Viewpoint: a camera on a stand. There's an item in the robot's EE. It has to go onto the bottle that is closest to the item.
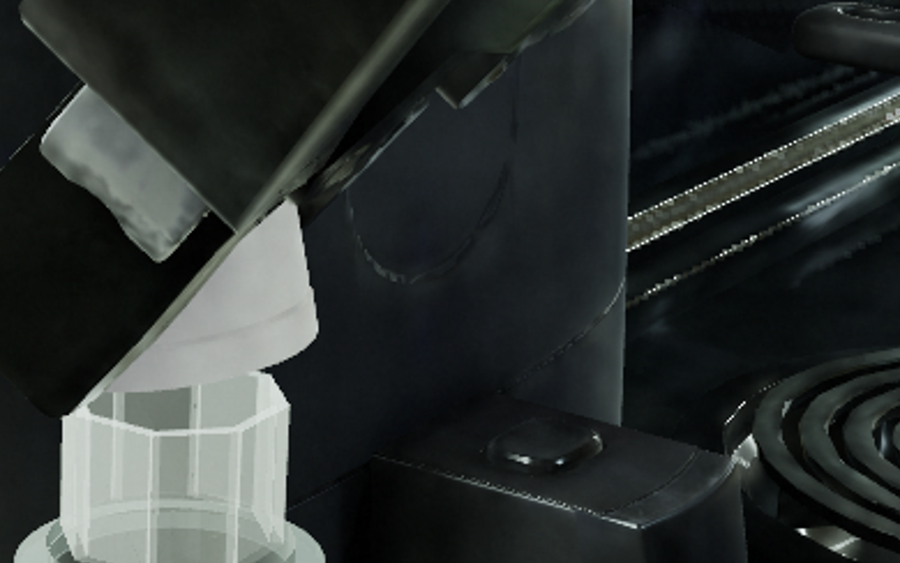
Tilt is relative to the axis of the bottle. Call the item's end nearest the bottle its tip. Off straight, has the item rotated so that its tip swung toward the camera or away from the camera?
Toward the camera
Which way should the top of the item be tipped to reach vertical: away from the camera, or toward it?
toward
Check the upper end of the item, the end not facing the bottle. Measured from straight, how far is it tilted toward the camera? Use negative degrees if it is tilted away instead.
-4.8°
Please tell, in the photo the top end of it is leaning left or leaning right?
left
